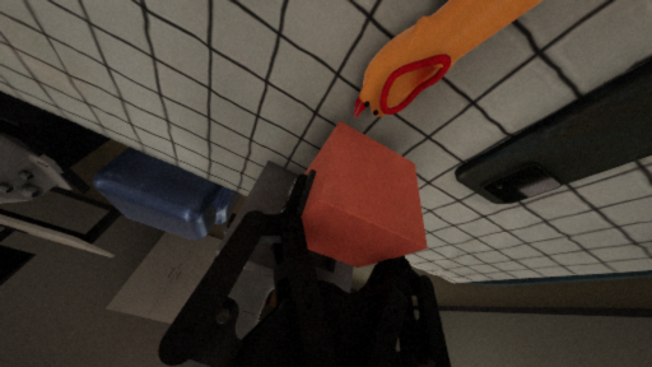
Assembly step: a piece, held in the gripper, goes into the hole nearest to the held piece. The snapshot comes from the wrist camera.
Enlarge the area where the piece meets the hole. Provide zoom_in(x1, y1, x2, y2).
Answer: zoom_in(230, 130, 440, 340)
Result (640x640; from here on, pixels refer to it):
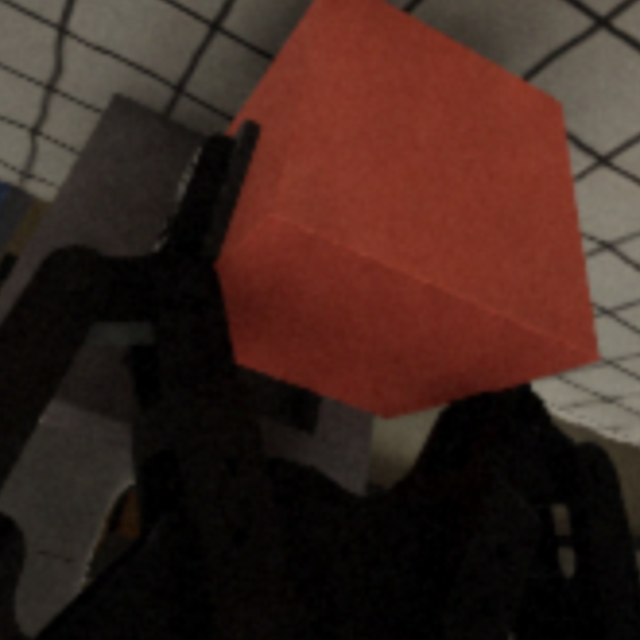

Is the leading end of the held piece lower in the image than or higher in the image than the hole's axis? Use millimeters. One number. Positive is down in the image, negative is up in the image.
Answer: 5

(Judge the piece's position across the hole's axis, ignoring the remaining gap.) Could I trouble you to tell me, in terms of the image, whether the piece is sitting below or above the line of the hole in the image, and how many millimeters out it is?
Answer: Below, 5 mm

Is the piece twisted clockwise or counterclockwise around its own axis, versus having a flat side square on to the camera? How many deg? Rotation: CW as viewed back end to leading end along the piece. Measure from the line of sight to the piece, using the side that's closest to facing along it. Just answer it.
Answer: 34° counterclockwise

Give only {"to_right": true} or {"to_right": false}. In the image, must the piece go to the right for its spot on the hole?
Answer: {"to_right": true}

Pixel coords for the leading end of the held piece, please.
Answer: x=301, y=263

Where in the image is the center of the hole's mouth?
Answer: x=249, y=302

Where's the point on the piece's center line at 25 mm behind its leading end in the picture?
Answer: x=343, y=228

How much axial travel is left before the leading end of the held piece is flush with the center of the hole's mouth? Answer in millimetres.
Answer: Hard to tell at this size: about 50 to 73 mm. A closer look would help.

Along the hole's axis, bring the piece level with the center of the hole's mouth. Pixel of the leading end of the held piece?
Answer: x=237, y=314
